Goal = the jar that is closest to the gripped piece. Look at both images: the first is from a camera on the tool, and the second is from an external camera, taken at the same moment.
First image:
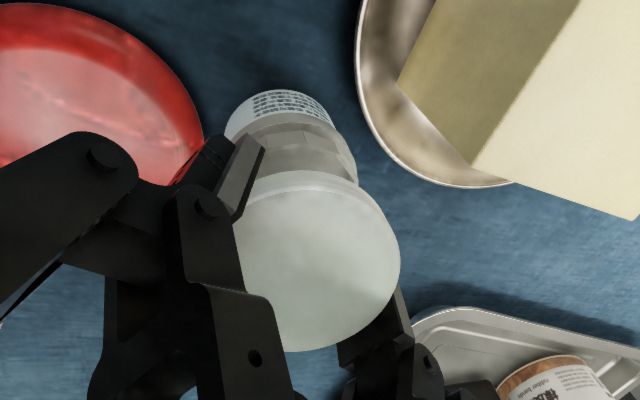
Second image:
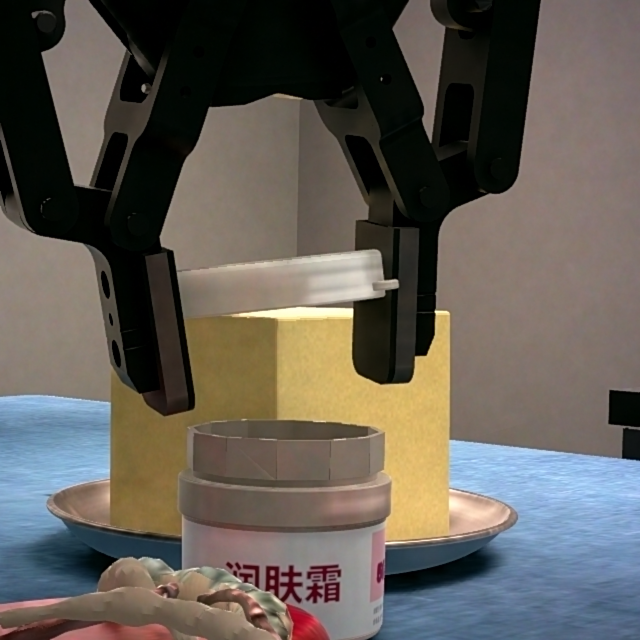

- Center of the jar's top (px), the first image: [293, 203]
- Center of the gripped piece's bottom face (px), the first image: [298, 255]
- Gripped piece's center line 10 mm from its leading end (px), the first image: [302, 278]
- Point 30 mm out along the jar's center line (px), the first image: [307, 265]
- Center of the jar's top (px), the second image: [285, 429]
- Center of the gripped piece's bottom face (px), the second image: [273, 307]
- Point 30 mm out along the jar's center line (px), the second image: [287, 301]
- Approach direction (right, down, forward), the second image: [-0.02, 1.00, 0.04]
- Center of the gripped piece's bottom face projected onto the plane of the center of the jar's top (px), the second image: [271, 429]
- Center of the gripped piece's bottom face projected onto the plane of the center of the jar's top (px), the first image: [286, 198]

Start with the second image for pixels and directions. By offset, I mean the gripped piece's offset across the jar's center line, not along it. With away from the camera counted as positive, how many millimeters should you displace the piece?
1 mm

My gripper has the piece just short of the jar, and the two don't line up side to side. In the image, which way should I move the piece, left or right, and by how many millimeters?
Right, 3 mm

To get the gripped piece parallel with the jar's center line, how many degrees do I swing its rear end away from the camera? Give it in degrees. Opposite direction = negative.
-1

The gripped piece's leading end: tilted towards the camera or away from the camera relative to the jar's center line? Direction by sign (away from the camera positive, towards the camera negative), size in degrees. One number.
-1

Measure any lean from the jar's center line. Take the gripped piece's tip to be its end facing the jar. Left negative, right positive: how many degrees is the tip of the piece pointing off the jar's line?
7°

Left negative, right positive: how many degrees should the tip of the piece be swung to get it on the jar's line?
-7°
